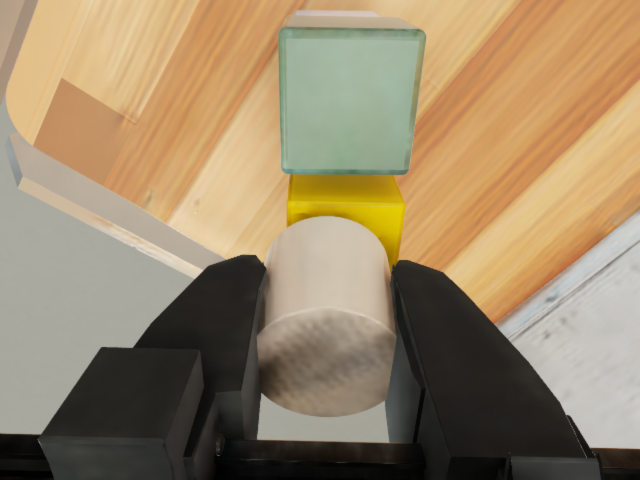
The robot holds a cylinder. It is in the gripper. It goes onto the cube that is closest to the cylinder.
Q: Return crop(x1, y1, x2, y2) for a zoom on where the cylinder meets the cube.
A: crop(170, 110, 460, 400)
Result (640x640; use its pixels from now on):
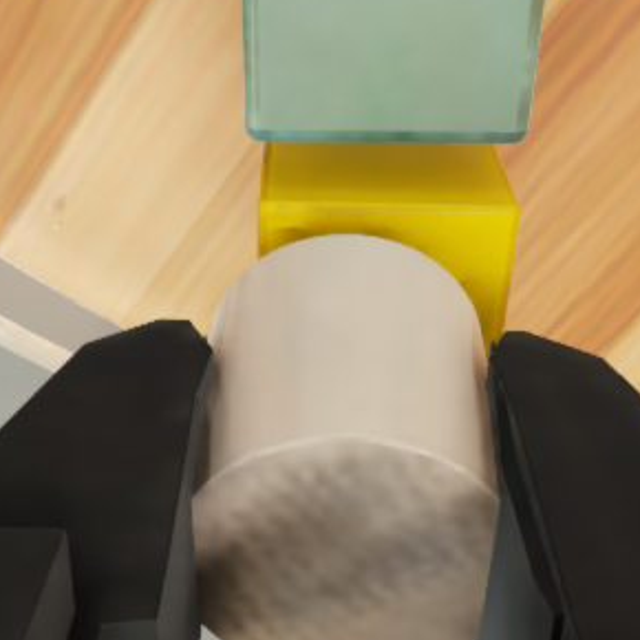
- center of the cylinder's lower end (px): (345, 348)
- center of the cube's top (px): (381, 319)
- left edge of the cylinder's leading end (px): (211, 356)
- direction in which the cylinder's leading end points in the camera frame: [0.01, -0.55, 0.84]
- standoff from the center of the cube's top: 5.7 mm
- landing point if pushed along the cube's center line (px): (344, 319)
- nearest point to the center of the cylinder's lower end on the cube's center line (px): (384, 348)

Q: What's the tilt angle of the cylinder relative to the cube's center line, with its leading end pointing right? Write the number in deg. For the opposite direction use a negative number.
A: 1

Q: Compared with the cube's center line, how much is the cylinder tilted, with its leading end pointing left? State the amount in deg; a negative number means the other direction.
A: -1

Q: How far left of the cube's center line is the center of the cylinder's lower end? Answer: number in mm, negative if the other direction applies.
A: 4.2

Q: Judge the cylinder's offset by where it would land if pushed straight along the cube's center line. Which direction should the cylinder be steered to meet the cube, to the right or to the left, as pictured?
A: It should be steered to the right.

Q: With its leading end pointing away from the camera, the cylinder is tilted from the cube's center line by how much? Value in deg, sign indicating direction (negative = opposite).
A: -2

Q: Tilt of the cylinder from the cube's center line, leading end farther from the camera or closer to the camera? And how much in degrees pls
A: closer, 2°

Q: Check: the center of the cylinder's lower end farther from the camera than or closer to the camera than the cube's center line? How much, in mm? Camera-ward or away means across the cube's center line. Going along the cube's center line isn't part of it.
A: closer, 0.4 mm
